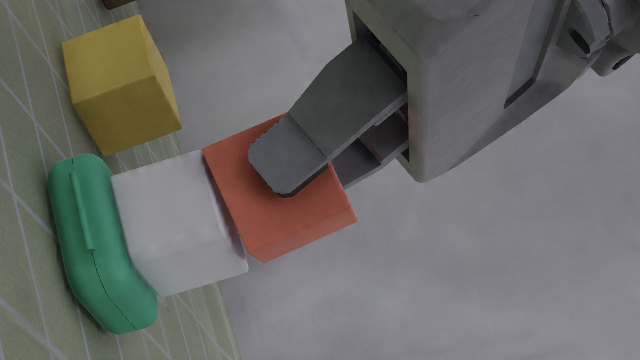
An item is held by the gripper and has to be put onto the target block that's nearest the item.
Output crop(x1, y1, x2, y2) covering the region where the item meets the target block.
crop(150, 100, 350, 300)
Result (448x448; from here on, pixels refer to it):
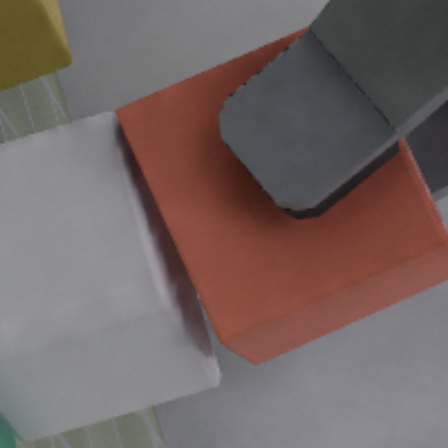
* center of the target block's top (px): [169, 246]
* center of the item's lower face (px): [184, 243]
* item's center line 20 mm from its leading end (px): [314, 182]
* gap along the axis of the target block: 2 mm
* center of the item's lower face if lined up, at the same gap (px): [182, 241]
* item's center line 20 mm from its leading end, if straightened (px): [319, 194]
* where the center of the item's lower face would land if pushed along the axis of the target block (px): [171, 248]
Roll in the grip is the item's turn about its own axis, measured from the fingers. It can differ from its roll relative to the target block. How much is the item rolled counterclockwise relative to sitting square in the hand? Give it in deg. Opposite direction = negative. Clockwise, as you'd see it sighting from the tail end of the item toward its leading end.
0.3
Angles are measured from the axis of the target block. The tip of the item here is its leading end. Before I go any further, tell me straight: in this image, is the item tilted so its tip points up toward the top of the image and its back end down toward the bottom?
No
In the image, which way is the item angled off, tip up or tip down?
Tip down
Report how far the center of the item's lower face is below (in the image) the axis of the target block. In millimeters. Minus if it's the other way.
0
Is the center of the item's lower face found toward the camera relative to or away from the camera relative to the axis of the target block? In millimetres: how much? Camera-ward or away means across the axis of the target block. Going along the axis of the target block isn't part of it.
Hard to tell from this view: probably between 7 mm toward and 5 mm away. A closer look or another angle would help.
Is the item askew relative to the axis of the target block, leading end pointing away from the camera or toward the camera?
toward
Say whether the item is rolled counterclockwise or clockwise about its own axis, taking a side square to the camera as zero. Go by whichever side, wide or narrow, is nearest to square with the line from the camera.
clockwise
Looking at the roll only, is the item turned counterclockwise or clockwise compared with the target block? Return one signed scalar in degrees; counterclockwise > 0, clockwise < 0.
18.5
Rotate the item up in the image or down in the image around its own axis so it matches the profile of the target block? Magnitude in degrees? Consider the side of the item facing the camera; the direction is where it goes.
up, 18.5°
